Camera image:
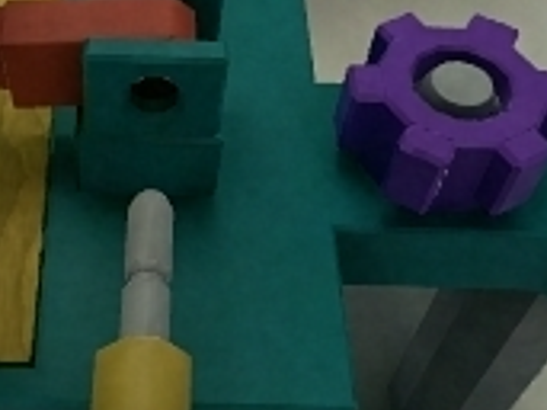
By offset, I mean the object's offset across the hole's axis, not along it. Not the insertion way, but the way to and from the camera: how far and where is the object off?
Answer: 2.1 mm too close to the camera
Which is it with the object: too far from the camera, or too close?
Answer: Too close to the camera, 2.1 mm.
